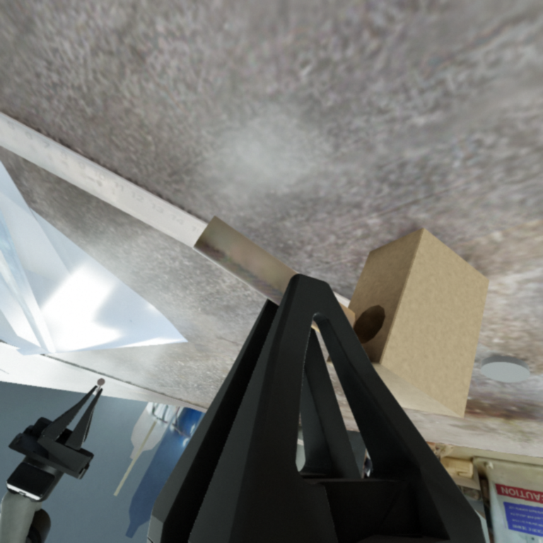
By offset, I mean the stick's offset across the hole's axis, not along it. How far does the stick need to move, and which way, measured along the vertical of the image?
5.8 mm toward the top
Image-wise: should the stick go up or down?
Up
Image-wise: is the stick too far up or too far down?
Too far down
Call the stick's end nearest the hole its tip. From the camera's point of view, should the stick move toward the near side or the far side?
Toward the near side.
